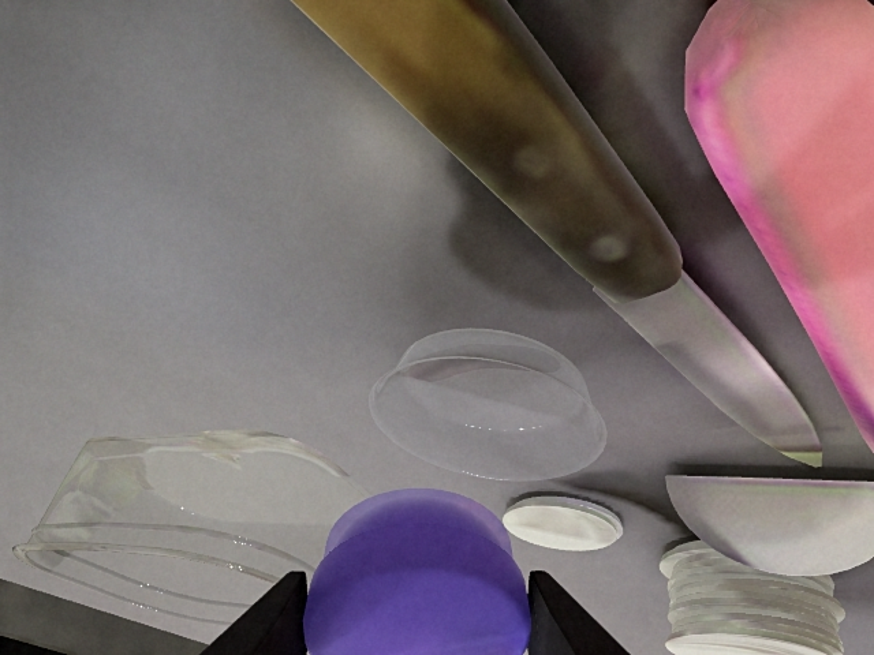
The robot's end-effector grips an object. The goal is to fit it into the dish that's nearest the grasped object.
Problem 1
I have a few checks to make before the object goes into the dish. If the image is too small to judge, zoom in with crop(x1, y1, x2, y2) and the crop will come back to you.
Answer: crop(190, 120, 710, 640)
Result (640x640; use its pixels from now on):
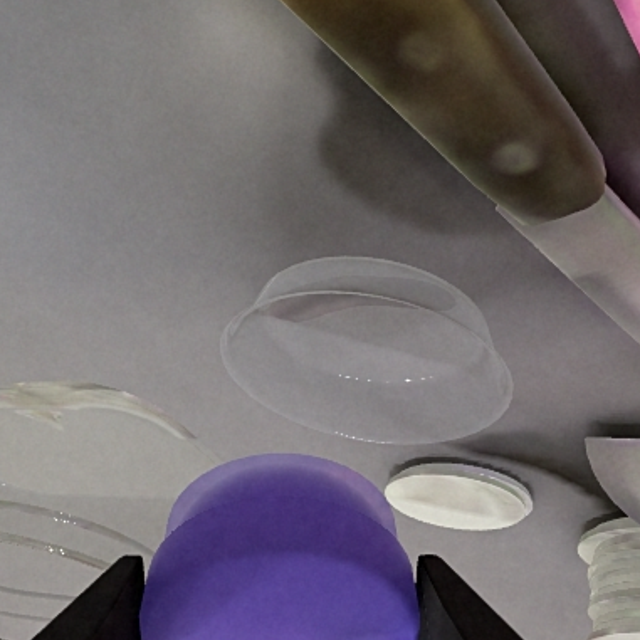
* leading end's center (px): (281, 535)
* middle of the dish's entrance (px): (361, 377)
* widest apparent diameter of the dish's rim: 279 px
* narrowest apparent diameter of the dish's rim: 136 px
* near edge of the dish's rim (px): (380, 299)
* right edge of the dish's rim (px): (500, 405)
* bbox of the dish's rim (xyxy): [228, 296, 503, 440]
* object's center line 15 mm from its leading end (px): (280, 620)
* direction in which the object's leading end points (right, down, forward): [-0.01, -0.49, 0.87]

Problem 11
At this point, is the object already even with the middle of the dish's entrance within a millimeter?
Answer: no
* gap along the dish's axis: 37.6 mm
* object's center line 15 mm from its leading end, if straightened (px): (260, 634)

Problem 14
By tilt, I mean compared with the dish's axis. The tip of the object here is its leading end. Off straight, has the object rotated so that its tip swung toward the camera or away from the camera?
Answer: Away from the camera

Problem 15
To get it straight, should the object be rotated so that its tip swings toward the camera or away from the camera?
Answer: Toward the camera

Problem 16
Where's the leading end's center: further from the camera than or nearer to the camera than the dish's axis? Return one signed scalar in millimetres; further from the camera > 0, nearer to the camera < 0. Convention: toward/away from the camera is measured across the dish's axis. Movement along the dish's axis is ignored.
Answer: -10.3

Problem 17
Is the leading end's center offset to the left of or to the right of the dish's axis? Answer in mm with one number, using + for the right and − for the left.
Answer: -8.9

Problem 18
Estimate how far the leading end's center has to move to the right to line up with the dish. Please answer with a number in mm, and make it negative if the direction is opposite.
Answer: 8.9
